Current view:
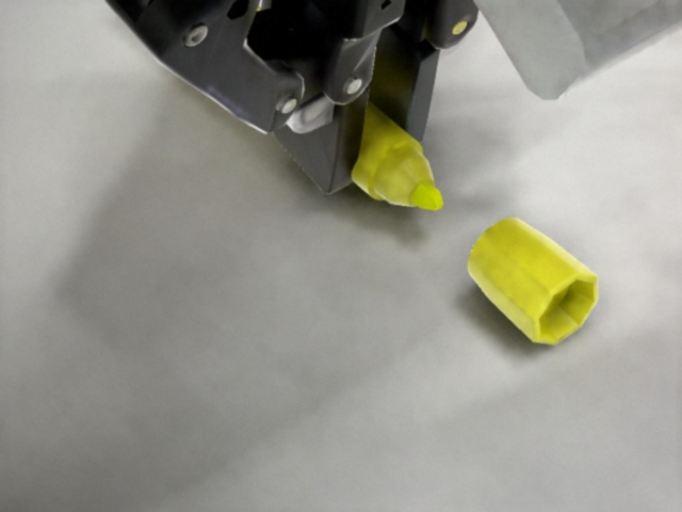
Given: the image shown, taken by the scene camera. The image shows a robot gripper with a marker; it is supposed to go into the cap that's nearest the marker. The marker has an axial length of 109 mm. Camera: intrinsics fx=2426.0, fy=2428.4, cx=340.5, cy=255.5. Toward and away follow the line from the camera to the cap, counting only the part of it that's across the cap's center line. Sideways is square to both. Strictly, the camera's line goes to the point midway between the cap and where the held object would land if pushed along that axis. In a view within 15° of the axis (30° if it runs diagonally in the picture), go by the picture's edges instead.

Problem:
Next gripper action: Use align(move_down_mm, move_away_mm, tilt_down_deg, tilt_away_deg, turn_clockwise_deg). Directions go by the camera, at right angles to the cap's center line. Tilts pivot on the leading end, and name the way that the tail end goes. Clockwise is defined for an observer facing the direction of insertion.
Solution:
align(-1.6, 1.1, -1, 2, 0)
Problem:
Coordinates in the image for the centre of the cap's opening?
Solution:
(495, 248)
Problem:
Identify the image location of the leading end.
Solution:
(440, 209)
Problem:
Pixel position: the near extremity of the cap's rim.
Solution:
(482, 236)
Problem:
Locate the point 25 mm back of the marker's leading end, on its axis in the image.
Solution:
(368, 148)
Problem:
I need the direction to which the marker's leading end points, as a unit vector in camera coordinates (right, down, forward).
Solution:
[0.62, 0.56, -0.55]
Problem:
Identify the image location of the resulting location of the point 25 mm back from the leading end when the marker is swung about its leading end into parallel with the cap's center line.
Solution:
(370, 148)
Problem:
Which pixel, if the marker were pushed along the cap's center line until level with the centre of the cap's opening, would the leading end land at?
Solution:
(488, 252)
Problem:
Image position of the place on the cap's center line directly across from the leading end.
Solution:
(447, 205)
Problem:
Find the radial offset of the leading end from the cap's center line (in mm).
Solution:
2.0 mm
